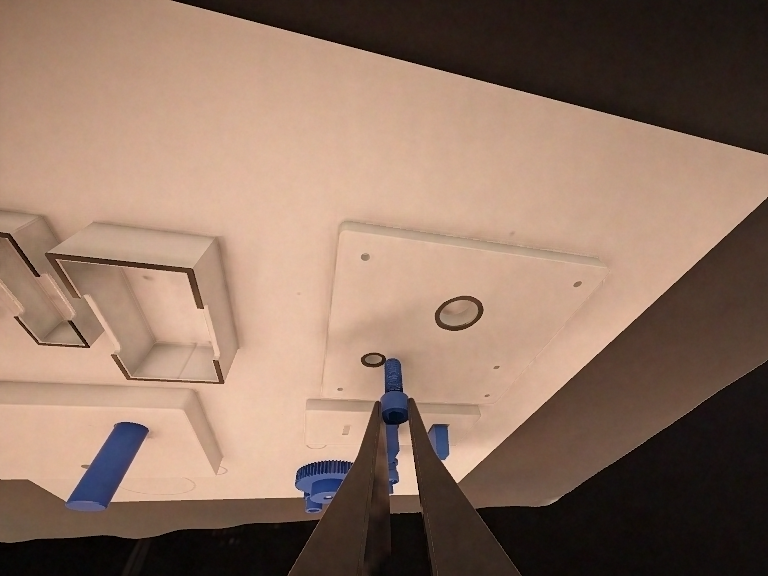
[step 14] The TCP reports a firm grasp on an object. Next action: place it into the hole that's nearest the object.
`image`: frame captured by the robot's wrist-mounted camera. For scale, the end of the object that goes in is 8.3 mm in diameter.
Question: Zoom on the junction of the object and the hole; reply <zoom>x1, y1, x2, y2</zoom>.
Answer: <zoom>340, 320, 440, 420</zoom>
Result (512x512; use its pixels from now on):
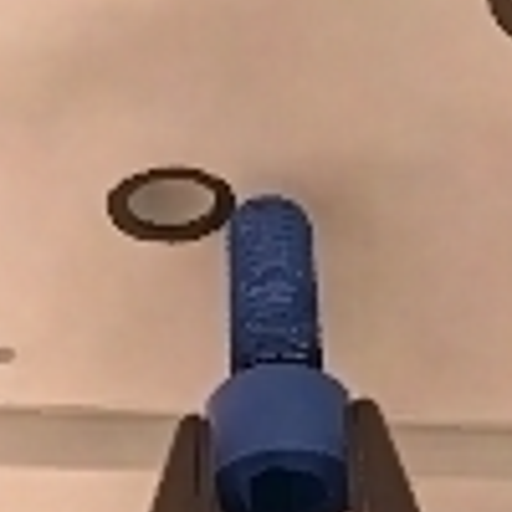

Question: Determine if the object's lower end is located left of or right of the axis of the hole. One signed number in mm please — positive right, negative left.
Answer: +9.4

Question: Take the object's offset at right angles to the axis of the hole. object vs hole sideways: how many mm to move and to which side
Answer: 9.4 mm, left

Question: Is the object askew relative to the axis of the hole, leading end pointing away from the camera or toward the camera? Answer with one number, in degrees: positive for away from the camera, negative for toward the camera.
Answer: +6

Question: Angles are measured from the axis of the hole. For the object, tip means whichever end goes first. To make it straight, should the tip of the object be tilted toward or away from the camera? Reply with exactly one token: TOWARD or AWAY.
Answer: TOWARD

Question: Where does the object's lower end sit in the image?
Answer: (269, 224)

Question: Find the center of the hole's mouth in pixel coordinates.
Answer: (171, 205)

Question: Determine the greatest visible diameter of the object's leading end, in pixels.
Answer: 85 px

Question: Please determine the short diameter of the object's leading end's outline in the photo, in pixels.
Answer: 58 px

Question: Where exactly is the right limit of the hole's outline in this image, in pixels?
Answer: (216, 202)

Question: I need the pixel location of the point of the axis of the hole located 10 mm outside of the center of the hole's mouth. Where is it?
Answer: (175, 295)

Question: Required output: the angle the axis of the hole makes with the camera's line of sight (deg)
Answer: 54°

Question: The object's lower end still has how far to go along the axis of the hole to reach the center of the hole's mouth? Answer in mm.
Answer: 3.0 mm

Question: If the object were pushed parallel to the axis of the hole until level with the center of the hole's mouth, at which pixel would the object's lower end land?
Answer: (266, 199)

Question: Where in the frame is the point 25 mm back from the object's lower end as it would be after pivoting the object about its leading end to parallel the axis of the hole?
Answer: (296, 475)

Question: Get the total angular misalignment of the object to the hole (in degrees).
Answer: 7°
